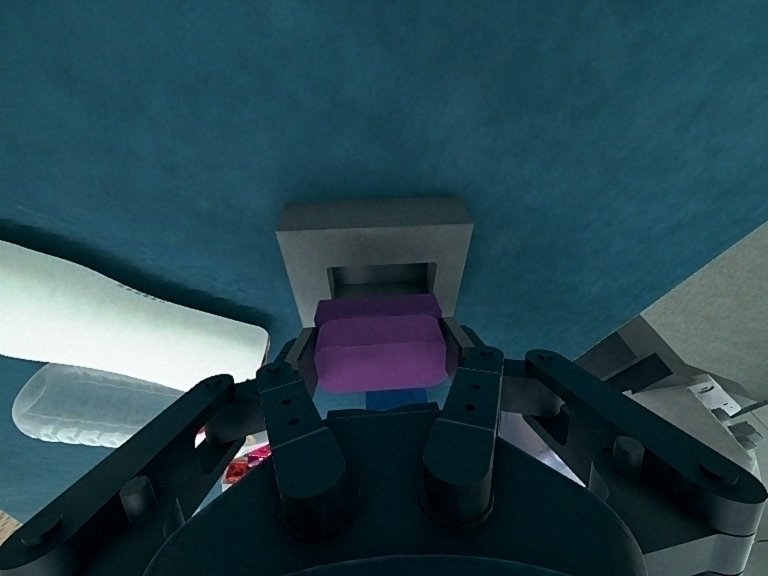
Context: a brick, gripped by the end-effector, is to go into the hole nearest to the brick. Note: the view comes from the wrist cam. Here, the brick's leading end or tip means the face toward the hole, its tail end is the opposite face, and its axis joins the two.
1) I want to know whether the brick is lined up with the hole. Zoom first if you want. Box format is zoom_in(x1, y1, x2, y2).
zoom_in(250, 230, 460, 440)
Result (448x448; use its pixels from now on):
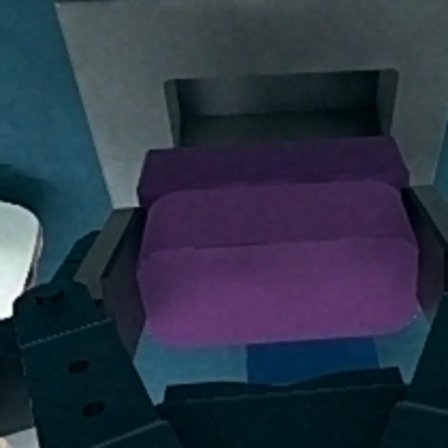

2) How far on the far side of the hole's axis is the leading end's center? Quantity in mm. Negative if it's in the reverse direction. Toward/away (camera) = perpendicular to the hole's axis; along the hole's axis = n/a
-0.7

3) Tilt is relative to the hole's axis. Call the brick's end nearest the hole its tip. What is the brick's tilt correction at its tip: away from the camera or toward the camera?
The tip needs 14.2° toward the camera.

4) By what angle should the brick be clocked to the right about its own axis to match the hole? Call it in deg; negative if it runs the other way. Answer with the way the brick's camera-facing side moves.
0.7
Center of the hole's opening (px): (282, 119)
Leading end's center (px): (274, 193)
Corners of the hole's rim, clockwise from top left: (162, 79), (400, 68), (387, 153), (176, 165)
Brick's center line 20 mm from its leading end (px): (277, 240)
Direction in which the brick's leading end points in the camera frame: [-0.06, -0.48, 0.87]
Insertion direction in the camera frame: [-0.07, -0.68, 0.73]
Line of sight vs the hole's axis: 42.7 deg
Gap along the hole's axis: 29.8 mm
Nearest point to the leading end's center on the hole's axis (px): (290, 193)
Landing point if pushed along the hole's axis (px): (268, 118)
